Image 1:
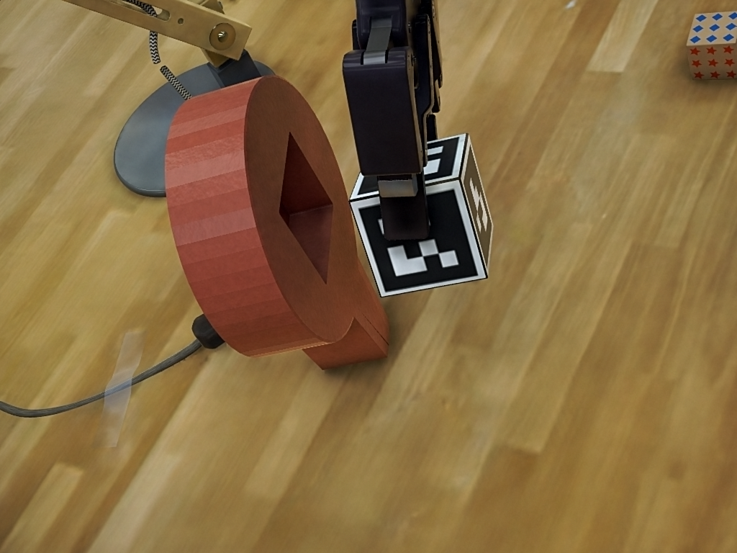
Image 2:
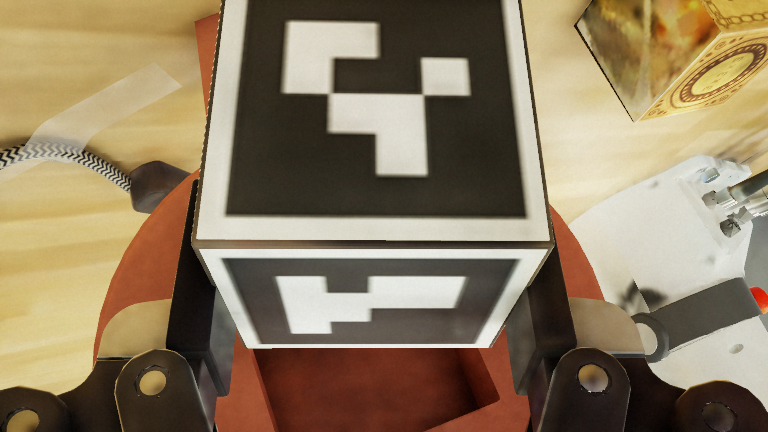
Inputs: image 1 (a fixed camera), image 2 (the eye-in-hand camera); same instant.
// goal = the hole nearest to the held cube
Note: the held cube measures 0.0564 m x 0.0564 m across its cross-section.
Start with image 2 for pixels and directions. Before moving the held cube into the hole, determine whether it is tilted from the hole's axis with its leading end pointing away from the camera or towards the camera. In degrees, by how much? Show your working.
If it were straight, the held cube would be seen about 23° from end-on
It's seen about 25° from end-on
Its rear end leans 25 - 23 = 2° away from the camera, so its leading end points towards the camera
So: 2° towards
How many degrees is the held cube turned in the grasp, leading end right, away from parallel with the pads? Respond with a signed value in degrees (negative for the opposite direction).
0
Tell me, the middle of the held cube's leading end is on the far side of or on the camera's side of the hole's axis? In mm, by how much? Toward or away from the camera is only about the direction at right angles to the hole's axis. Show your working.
Image 2: leading end at (368, 236), hole at (360, 337)
Image 1: leading end at (372, 225), hole at (308, 208)
Let g be the gap along the axis, d the offset away from image 2's camera, and s the offset to the right in image 2
s ≈ -0.4 mm
In image 2 it looks 24.4 mm out along the axis: 0.25 g + 0.97 d = 24.4
In image 1 it looks 30.4 mm out along the axis: 0.94 g + 0.1 d - 0.33 s = 30.4
Solving: g = 30.4 mm, d = 17.3 mm
So: 17.3 mm to the far side
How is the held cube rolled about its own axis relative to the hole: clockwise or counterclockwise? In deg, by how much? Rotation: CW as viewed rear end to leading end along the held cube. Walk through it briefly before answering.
Across its leading end, its midline runs from (252, 235) to (483, 236)
Matched to the hole, that would run from (257, 274) to (472, 200)
So it's rolled about 21° clockwise
So: 21° clockwise
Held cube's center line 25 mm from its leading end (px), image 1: (418, 215)
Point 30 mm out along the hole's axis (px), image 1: (361, 195)
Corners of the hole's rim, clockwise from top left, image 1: (289, 130), (333, 204), (326, 285), (278, 212)
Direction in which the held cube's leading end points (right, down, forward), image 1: [-0.95, 0.18, 0.27]
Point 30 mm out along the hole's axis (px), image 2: (363, 305)
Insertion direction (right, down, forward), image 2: [-0.06, 0.41, 0.91]
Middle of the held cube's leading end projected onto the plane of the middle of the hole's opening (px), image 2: (364, 277)
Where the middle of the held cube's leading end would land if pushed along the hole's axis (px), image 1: (319, 237)
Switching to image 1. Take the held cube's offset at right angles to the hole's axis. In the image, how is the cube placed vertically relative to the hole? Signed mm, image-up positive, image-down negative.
-16.4 mm
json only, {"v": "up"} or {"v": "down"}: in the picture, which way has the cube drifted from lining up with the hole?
{"v": "down"}
